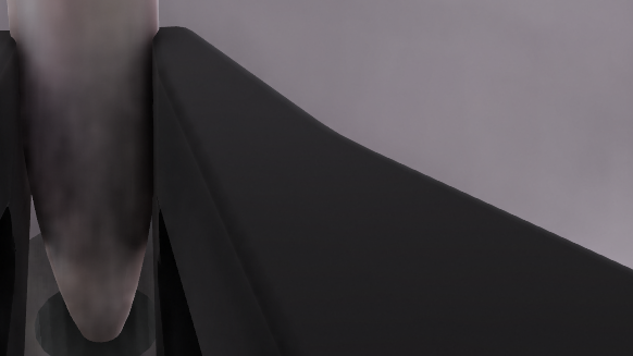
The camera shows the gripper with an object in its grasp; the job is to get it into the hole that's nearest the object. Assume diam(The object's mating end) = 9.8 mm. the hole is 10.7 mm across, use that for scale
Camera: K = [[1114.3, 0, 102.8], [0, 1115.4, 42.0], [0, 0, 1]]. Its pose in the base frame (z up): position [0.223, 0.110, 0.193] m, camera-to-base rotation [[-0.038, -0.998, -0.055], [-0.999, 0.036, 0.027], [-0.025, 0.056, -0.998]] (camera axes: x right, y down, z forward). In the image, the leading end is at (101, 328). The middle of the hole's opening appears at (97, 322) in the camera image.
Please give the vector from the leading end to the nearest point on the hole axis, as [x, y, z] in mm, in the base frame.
[0.7, 0.4, -1.6]
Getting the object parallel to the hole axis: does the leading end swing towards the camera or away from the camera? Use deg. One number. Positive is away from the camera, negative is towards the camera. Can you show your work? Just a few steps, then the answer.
If it were straight, the object would be seen about 47° from end-on
It's seen about 51° from end-on
Its rear end leans 51 - 47 = 4° away from the camera, so its leading end points towards the camera
Answer: 4
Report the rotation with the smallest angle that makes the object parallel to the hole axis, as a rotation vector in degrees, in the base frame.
[0, -4, 0]
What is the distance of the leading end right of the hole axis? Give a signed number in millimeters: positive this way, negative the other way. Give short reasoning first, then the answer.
Leading end at (101, 328), hole at (97, 322)
Gap along the axis ≈ 0.9 mm
Pushed straight in, it lands at (101, 337)
Its miss has a component of 3.5 px right
Scale that way ≈ 11.79 px/mm
Offset = 3.5 / 11.79 = 0.3 mm
Answer: 0.3
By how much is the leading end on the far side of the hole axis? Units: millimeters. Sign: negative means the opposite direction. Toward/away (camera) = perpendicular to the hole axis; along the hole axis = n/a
-1.7
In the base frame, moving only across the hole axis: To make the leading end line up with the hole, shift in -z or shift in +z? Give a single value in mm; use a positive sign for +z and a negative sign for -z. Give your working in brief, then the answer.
Move right ≈ -0.3 mm, along [0.02, -1.00, -0.05]
Move away from the camera ≈ 1.7 mm, along [0.43, 0.05, -0.90]
z: -0.3 × -0.05 + 1.7 × -0.9 = -1.5 mm
Answer: -1.5
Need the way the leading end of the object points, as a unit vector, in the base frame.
[-0.93, 0.00, -0.36]
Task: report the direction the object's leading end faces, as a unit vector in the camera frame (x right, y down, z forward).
[0.04, 0.91, 0.41]
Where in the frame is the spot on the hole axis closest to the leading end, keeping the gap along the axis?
(96, 314)
